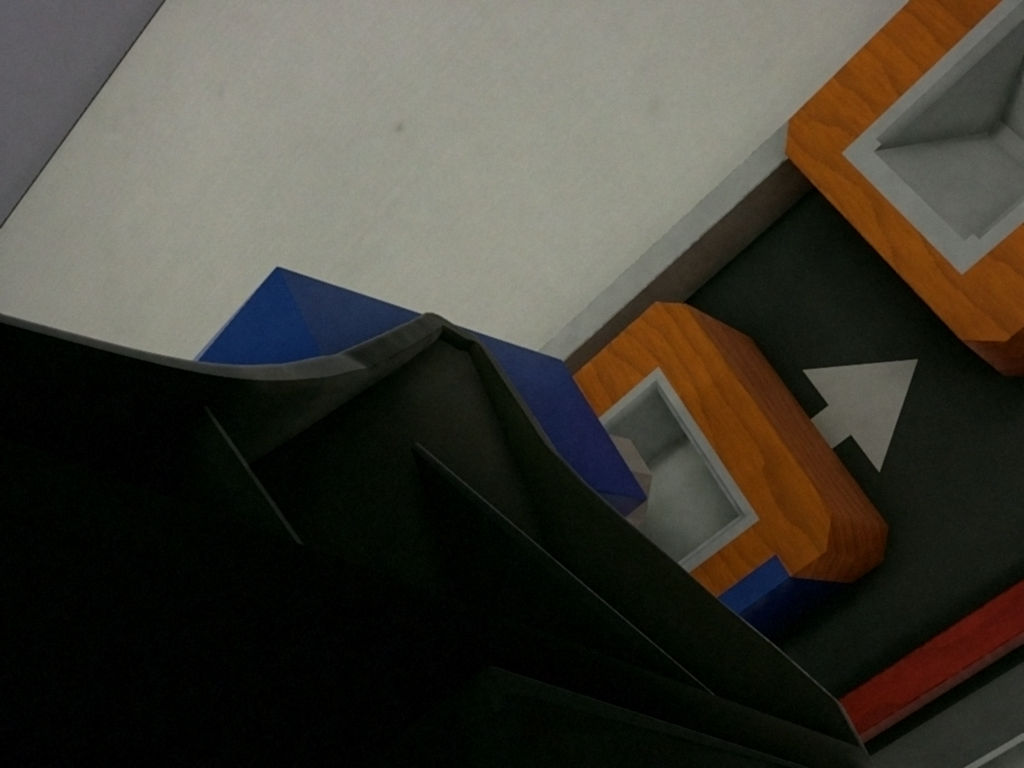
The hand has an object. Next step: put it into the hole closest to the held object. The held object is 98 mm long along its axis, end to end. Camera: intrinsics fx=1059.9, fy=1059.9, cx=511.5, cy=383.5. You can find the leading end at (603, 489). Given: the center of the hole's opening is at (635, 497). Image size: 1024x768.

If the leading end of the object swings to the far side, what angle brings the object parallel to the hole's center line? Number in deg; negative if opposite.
-1
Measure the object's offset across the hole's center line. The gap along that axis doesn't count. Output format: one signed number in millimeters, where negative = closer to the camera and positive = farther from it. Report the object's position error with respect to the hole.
-2.4
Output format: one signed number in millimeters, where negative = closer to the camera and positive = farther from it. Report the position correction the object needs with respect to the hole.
2.4
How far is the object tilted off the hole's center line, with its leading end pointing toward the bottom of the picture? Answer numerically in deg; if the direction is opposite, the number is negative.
-1
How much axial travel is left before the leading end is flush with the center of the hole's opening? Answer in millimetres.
16.5 mm
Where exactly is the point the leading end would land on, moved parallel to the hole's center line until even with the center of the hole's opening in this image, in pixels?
(646, 498)
